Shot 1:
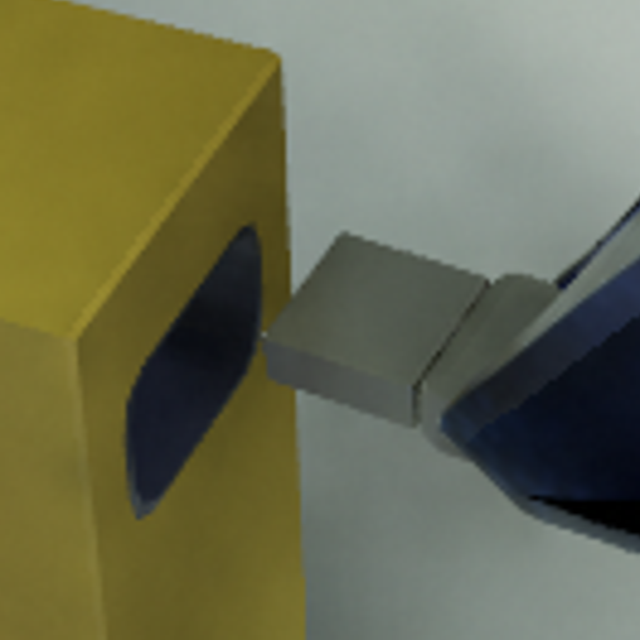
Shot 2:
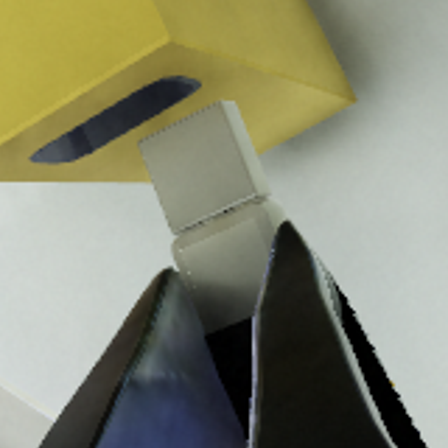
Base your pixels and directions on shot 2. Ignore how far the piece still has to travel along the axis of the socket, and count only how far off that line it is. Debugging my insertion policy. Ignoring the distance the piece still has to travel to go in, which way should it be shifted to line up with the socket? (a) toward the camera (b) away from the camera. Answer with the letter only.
b
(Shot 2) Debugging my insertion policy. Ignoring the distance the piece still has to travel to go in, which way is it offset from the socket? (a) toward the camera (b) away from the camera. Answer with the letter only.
a
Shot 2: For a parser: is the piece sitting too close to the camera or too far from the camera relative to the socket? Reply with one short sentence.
It is too close to the camera.
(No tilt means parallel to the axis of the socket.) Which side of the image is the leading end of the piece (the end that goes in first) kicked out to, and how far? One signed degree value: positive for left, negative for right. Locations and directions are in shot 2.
-4°
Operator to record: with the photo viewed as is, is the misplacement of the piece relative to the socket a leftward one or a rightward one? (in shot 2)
Rightward
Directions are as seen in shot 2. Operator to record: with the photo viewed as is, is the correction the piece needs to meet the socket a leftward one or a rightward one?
Leftward
